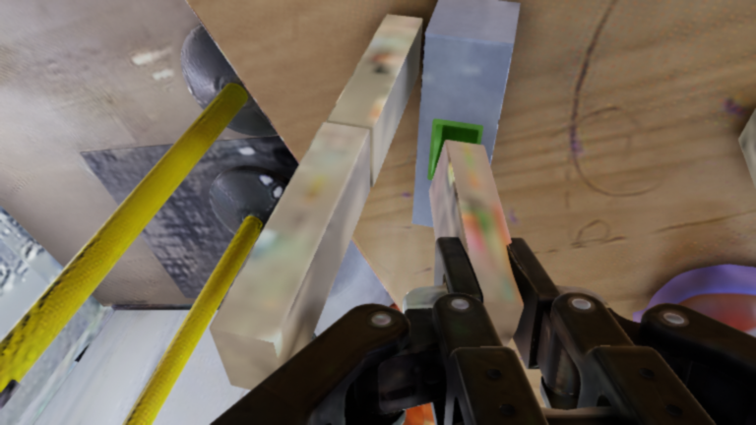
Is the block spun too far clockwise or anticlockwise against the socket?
clockwise
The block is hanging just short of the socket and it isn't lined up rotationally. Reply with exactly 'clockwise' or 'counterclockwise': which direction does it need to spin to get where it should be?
counterclockwise
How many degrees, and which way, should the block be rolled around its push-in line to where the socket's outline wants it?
10° counterclockwise.
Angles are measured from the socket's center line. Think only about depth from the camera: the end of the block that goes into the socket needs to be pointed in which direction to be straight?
Toward the camera
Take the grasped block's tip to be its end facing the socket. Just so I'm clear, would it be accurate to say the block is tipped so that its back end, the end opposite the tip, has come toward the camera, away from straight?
Yes
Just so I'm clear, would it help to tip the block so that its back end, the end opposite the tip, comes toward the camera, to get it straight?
No
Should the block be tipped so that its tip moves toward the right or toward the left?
Its tip should move toward the right.
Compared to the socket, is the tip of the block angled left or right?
Left.
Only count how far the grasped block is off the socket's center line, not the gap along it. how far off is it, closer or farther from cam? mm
closer, 2 mm
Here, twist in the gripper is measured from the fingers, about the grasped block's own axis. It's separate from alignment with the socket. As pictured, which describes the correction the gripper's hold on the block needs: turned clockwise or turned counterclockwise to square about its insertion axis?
It needs to be turned counterclockwise.
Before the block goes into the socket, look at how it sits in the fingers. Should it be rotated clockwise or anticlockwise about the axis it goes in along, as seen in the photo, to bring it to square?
It should be rotated anticlockwise.
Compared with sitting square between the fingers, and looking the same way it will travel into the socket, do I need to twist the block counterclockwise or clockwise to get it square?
counterclockwise
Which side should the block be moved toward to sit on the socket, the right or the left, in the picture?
left
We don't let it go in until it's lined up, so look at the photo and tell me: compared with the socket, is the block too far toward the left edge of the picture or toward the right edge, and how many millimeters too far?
Toward the right edge, 2 mm
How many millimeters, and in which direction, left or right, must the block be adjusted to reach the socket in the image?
2 mm, left
